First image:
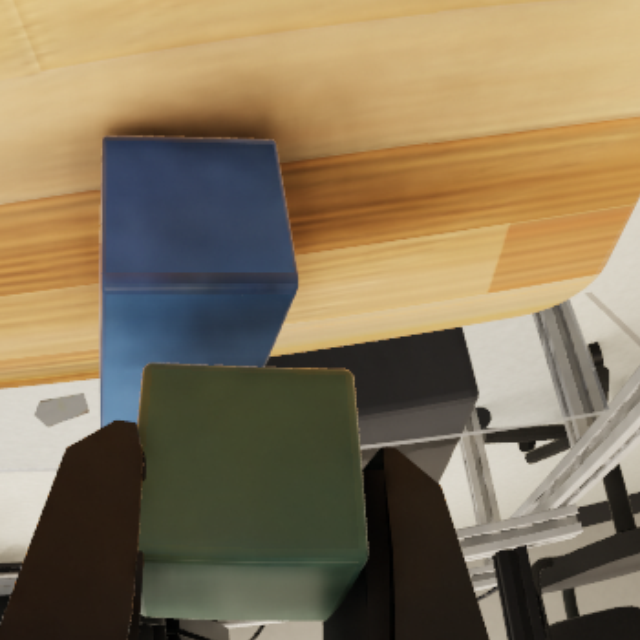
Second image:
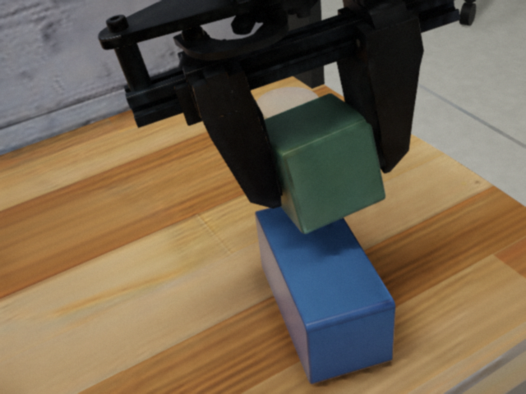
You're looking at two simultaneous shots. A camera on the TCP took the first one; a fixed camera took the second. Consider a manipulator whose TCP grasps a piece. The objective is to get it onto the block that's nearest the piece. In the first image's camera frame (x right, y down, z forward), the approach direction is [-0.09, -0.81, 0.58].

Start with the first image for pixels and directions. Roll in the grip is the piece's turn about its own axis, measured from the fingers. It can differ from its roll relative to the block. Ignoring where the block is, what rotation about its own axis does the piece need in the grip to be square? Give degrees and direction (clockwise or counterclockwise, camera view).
7° clockwise
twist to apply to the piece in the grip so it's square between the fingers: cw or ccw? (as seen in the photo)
cw
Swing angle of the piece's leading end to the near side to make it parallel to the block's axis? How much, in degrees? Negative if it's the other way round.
9
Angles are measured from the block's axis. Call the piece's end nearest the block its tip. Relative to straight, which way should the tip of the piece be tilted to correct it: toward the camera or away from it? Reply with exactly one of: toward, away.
toward
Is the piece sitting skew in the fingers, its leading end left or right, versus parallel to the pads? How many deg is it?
0°
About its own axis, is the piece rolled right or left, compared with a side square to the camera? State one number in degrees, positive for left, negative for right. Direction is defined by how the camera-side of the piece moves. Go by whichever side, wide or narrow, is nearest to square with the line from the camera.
-3
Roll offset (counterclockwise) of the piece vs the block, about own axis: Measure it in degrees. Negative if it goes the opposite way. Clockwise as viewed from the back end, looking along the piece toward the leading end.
6
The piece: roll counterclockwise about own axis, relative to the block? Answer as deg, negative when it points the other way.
6
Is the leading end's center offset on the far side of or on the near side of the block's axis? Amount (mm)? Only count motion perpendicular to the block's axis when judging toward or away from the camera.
10 mm to the near side
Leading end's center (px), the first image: [243, 413]
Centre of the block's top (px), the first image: [183, 375]
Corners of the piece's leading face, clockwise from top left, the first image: [143, 357], [354, 364], [325, 458], [150, 452]
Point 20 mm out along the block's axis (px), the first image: [191, 484]
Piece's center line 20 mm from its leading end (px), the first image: [242, 531]
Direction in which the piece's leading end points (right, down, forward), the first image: [0.02, -0.71, 0.70]
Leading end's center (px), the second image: [327, 199]
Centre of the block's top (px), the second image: [318, 251]
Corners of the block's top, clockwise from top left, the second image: [253, 209], [328, 191], [396, 302], [305, 328]
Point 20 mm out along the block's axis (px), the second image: [315, 205]
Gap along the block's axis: 12 mm
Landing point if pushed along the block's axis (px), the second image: [328, 226]
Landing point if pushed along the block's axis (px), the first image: [236, 346]
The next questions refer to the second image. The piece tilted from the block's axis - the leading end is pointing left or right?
Right
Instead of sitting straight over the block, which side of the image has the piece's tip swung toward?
Right
